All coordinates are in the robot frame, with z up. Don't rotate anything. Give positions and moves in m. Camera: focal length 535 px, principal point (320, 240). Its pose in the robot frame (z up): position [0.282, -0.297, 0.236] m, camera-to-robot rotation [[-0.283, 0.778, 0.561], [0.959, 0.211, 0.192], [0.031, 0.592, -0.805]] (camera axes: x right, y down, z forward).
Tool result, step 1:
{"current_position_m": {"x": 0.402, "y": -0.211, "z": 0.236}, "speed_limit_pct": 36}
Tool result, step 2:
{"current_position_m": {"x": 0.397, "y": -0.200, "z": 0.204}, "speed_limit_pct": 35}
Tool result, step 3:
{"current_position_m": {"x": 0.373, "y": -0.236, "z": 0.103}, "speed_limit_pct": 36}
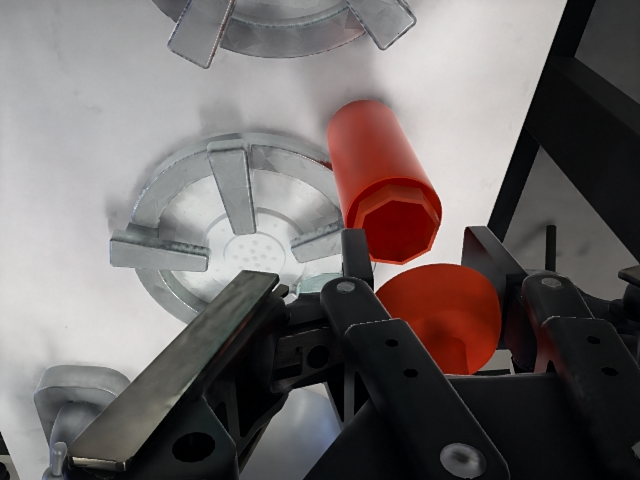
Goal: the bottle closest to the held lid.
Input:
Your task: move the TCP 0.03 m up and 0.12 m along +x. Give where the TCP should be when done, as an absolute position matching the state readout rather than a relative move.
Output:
{"x": 0.493, "y": -0.236, "z": 0.133}

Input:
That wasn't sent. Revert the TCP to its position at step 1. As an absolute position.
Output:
{"x": 0.402, "y": -0.211, "z": 0.236}
